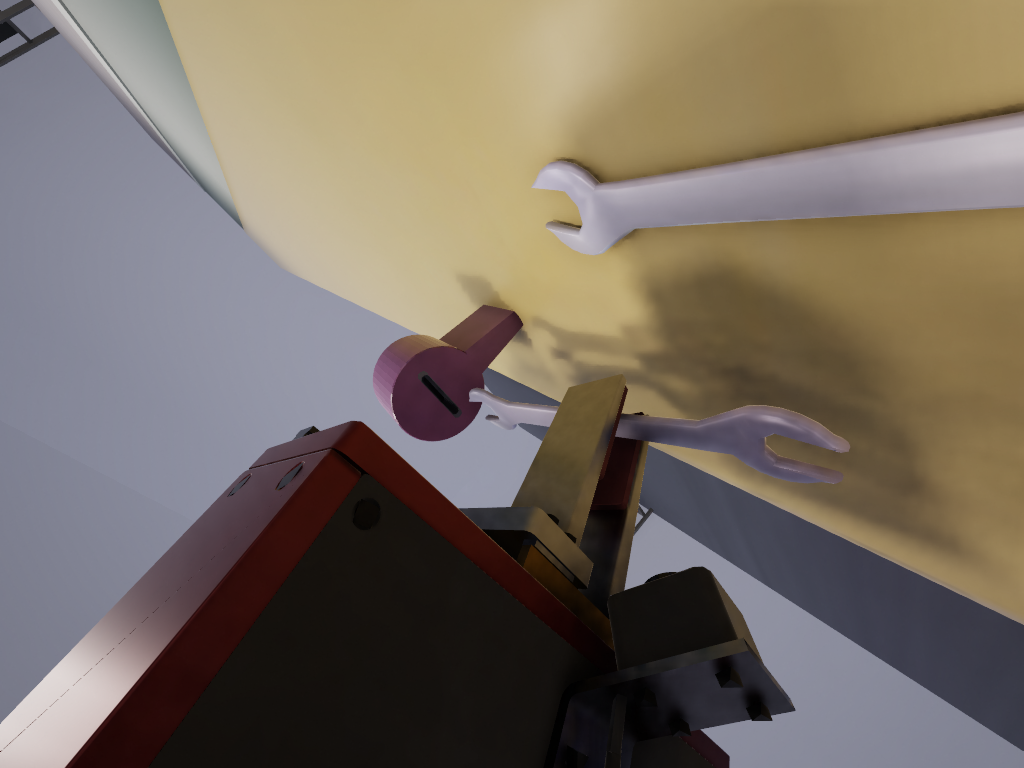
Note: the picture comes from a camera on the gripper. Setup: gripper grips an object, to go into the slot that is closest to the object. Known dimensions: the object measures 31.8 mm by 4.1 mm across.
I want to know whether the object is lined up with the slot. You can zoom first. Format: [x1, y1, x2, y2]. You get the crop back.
[390, 300, 590, 500]
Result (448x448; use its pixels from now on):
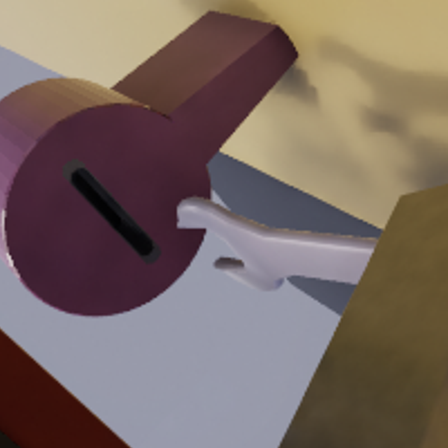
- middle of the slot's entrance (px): (114, 213)
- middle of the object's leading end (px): (197, 241)
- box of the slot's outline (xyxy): [72, 167, 152, 256]
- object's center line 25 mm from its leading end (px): (250, 248)
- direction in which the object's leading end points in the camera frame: [-0.57, -0.02, 0.82]
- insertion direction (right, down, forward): [-0.52, -0.26, 0.82]
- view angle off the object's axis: 30°
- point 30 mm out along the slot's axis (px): (162, 249)
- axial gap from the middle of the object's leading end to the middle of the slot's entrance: 15.4 mm
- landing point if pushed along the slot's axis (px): (172, 224)
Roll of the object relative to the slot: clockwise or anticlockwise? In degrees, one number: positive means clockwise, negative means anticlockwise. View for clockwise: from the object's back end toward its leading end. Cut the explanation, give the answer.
1
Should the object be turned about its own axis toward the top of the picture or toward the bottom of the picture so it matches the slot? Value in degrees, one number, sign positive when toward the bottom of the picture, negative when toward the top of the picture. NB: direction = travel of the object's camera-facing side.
1
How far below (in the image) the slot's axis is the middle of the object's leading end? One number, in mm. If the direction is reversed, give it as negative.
6.0
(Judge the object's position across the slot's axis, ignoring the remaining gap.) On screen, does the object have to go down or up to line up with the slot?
Up
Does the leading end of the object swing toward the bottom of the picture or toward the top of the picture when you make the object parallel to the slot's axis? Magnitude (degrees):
13° up
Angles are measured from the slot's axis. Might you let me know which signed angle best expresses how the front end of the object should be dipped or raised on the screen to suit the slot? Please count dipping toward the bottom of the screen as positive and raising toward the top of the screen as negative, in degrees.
-13°
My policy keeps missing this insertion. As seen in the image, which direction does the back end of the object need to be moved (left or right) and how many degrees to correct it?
Left, 4 degrees
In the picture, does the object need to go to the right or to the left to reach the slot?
It needs to go to the left.
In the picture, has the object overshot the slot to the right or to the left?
It has overshot to the right.
